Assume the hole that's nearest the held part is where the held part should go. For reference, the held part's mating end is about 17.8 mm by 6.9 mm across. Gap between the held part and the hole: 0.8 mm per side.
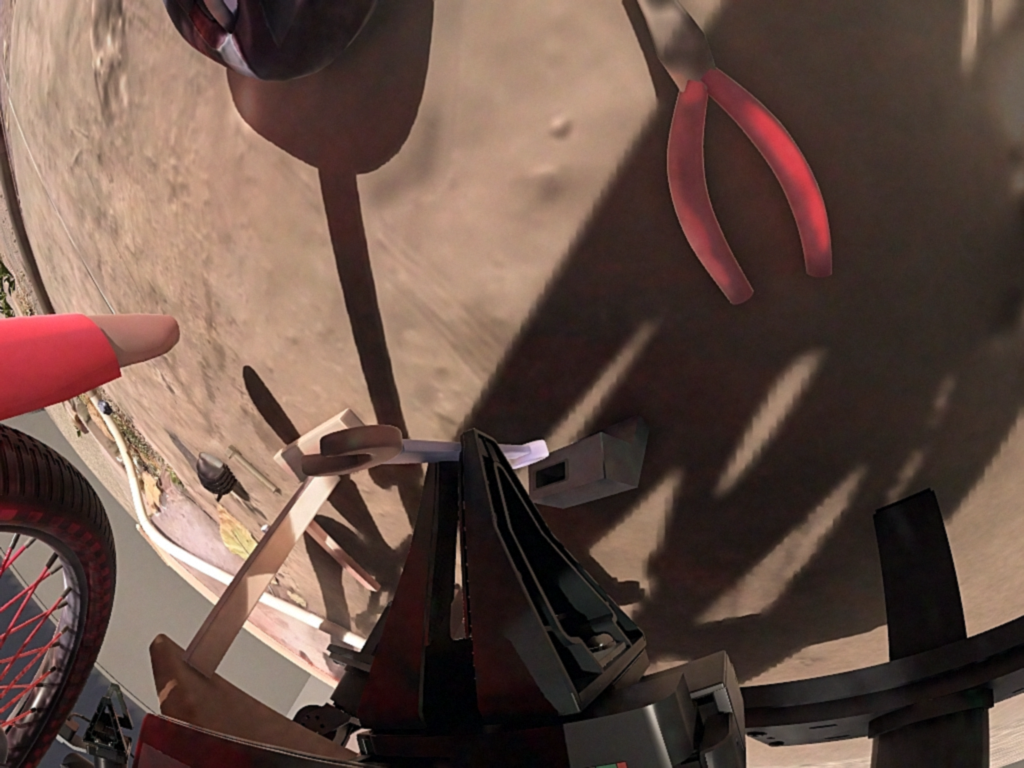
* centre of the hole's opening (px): (550, 475)
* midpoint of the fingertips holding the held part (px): (460, 449)
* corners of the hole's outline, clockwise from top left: (535, 471), (564, 461), (565, 478), (535, 488)
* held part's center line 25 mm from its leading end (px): (512, 455)
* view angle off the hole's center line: 46°
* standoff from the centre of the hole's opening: 15.1 mm
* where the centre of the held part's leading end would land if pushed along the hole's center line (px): (558, 461)
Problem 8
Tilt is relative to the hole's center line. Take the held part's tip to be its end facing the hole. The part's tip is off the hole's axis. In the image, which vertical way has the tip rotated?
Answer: Up
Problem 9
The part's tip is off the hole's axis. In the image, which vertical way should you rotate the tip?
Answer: Down
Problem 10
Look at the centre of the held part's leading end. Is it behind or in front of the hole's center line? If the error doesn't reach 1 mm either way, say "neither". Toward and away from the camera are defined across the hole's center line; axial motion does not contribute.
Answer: in front
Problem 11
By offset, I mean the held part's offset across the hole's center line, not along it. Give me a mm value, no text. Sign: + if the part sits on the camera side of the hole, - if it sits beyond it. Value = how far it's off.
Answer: 2.7
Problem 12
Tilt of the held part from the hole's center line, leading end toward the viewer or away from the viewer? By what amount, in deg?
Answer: 30° away
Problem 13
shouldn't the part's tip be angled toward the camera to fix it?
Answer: yes
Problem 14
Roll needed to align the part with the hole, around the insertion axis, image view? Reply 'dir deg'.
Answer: cw 8
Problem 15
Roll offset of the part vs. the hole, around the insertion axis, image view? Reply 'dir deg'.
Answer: ccw 8
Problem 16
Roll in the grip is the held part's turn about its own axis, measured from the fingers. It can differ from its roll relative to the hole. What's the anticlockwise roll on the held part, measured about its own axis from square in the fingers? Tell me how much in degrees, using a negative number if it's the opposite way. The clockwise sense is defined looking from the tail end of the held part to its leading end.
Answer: -1
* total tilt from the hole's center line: 31°
